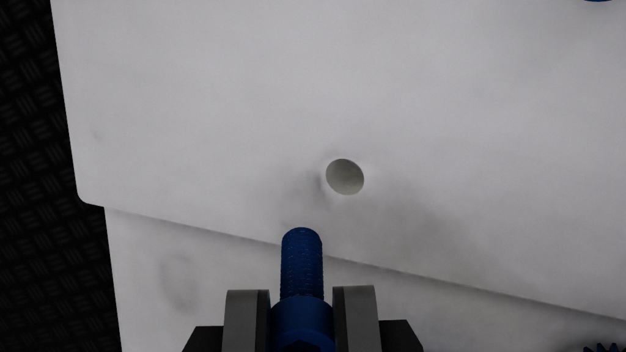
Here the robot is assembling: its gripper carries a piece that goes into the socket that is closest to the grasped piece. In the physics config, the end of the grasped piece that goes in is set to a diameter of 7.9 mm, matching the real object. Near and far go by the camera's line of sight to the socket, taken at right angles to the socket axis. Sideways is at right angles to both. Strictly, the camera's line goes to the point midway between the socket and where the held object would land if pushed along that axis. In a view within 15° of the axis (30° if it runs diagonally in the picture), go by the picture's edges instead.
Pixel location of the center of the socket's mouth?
(344, 177)
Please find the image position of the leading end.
(301, 242)
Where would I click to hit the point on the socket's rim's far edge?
(334, 191)
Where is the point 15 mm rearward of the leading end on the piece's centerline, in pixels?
(301, 298)
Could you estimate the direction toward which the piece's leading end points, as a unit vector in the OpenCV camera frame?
[-0.01, -0.60, 0.80]
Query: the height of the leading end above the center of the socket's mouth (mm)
27 mm
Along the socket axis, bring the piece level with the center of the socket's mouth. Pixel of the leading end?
(345, 184)
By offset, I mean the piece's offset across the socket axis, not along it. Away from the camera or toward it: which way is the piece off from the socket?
away
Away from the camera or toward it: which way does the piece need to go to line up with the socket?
toward
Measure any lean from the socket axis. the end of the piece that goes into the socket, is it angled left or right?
left
